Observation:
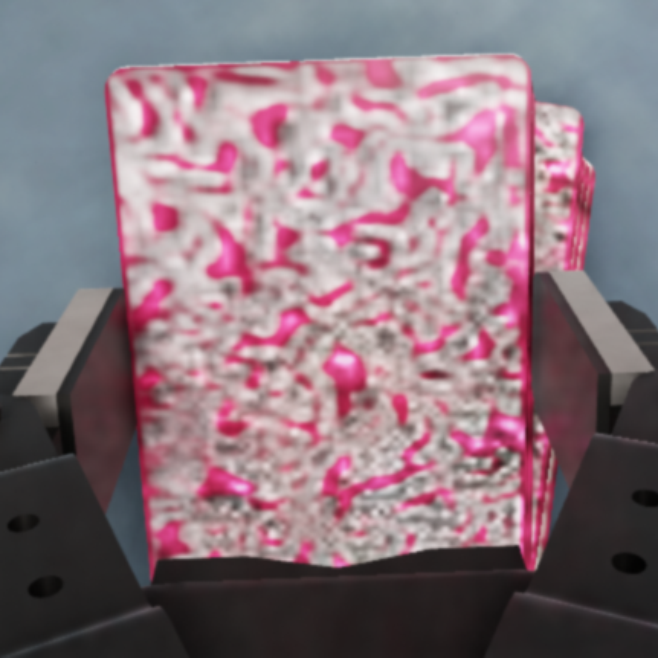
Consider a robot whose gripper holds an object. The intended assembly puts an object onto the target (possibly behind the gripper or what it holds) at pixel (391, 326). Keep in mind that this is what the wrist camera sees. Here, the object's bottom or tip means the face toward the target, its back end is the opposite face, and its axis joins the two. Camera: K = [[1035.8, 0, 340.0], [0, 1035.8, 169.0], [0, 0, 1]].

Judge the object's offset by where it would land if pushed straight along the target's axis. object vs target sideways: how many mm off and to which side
9.2 mm, left
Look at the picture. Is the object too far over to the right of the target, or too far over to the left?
left
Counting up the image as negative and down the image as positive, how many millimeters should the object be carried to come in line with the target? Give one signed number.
-8.0 mm
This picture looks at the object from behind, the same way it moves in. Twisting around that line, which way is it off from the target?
Counterclockwise.
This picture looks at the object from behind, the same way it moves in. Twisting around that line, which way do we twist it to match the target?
Clockwise.
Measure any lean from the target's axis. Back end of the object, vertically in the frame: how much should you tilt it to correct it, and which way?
29°, up
